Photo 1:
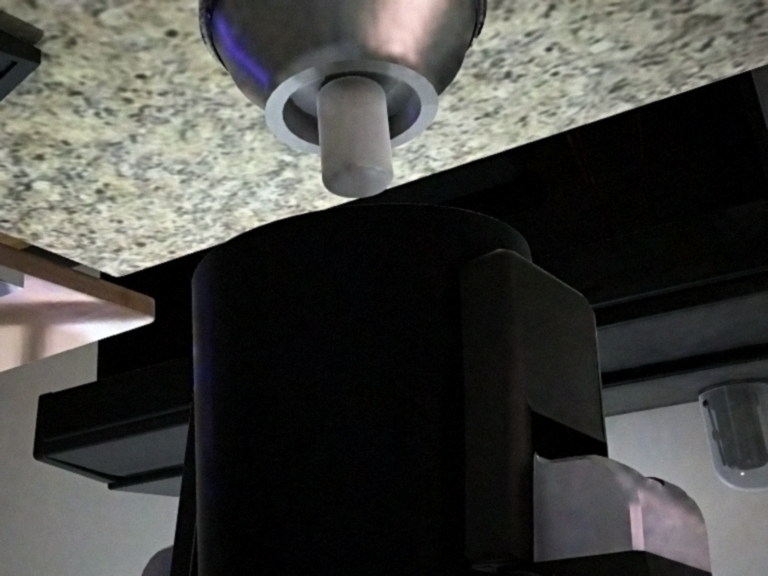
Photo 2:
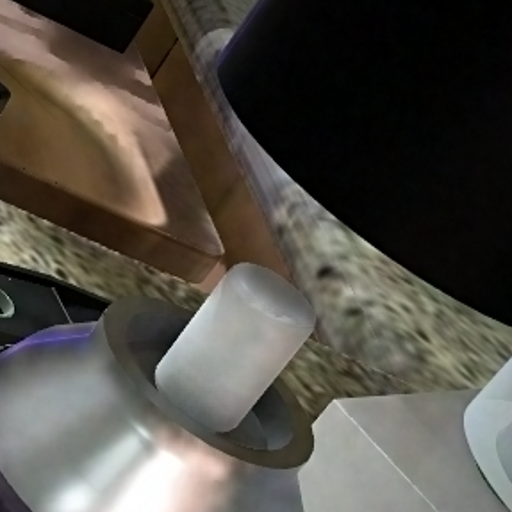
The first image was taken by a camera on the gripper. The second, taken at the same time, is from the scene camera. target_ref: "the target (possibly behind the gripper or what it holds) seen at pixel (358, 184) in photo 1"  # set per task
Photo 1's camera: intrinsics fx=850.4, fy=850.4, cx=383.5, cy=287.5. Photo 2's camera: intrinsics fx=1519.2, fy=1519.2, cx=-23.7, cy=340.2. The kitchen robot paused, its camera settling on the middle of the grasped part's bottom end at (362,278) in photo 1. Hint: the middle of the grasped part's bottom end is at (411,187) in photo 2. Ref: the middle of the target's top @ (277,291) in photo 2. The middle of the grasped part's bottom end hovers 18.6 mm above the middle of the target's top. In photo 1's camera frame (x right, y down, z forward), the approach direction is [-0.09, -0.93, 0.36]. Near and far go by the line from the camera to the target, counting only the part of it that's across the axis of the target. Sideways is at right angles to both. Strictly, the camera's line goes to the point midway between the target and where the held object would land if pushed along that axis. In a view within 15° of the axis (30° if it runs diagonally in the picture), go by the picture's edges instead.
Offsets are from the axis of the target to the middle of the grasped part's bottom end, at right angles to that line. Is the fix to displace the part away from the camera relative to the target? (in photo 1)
Yes
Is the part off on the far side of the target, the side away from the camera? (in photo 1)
No
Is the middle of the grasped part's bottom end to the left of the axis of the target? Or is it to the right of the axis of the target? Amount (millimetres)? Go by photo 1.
1 mm left
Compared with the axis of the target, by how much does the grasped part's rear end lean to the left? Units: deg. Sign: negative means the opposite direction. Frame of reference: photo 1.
0
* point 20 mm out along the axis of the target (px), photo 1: (368,297)
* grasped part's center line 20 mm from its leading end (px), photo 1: (375,406)
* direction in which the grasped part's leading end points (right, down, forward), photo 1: [-0.10, -0.93, 0.35]
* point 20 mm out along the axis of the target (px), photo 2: (383,154)
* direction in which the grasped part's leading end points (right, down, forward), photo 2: [-0.48, 0.73, 0.48]
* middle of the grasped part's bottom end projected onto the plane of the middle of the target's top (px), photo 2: (311,312)
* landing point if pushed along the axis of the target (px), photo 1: (353,171)
